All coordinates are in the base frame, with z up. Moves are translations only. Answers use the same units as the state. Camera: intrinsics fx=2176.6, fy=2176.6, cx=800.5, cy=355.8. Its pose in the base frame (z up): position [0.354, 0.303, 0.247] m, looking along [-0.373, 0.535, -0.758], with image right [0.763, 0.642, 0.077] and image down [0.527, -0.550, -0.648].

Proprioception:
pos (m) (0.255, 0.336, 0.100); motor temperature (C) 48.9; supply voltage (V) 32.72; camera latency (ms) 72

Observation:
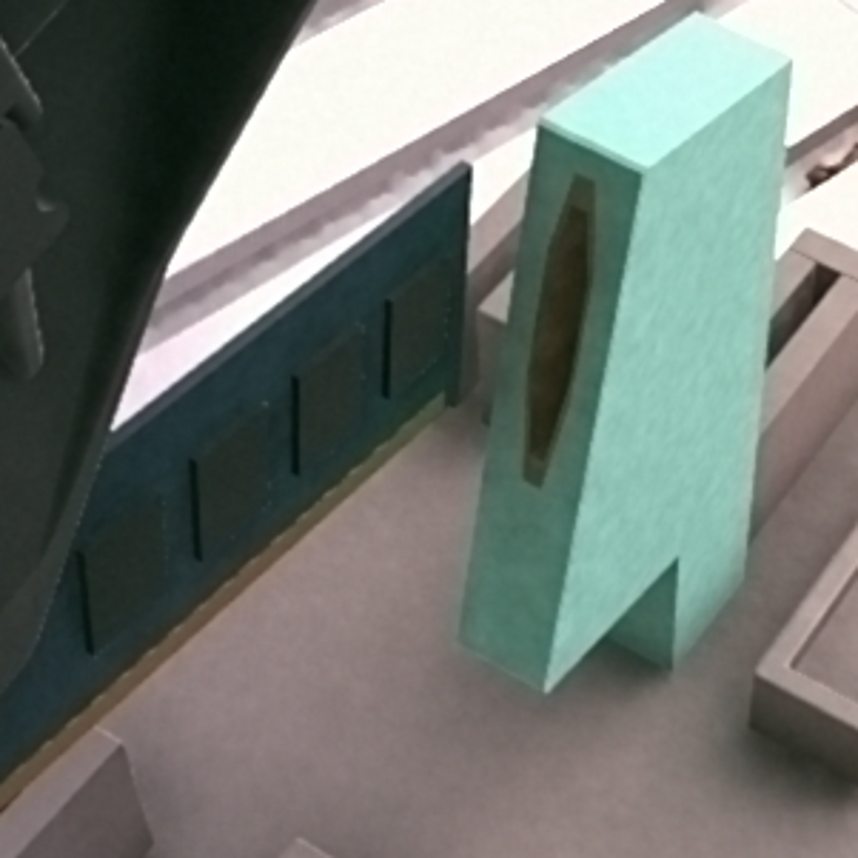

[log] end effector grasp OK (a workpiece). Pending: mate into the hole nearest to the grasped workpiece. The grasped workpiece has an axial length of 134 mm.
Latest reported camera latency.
72 ms
